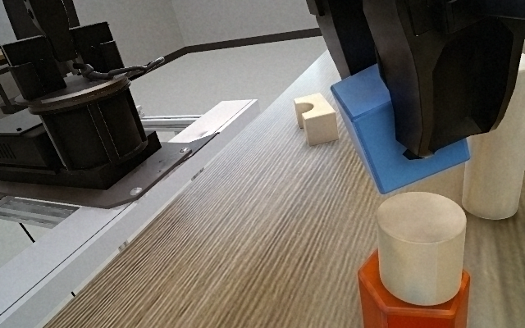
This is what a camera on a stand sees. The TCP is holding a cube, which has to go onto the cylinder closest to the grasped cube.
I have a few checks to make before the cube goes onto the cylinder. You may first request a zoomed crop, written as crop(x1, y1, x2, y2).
crop(235, 38, 525, 328)
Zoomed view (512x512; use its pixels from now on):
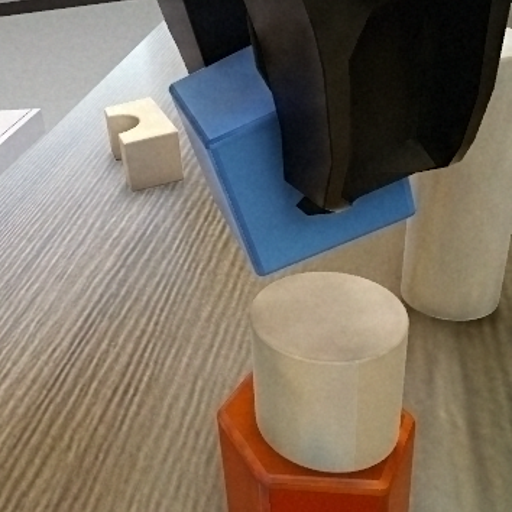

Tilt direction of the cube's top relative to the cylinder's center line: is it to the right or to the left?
left

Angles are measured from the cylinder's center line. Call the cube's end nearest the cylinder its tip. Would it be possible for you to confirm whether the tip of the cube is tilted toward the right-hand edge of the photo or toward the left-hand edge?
It is tilted toward the right-hand edge.

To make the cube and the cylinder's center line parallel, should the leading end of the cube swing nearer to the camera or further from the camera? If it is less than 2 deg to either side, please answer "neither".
nearer

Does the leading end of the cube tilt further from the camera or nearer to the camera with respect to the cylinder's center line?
further

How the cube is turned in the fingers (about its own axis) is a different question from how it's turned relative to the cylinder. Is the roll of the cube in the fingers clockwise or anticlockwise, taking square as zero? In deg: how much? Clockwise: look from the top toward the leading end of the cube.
9 deg clockwise

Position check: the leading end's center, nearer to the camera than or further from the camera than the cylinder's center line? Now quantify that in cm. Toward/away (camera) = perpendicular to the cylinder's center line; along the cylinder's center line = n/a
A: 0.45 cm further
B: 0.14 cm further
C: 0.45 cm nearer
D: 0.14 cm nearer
A

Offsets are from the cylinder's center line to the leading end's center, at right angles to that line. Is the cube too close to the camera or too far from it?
Too far

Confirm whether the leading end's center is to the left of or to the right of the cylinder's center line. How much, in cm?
0.35 cm left

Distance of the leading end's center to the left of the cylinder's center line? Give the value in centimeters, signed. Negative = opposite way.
0.35

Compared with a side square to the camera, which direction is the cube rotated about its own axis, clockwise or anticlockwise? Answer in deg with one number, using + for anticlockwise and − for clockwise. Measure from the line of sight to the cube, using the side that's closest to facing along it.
12
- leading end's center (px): (303, 207)
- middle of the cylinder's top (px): (325, 311)
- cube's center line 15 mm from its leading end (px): (282, 142)
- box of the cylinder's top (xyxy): [249, 270, 409, 361]
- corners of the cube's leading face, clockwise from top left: (213, 200), (341, 144), (420, 216), (259, 281)
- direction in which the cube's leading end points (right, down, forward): [0.44, 0.76, 0.47]

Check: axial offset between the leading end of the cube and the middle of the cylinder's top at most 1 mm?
no
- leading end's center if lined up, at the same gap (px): (324, 218)
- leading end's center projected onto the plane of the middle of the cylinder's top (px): (306, 297)
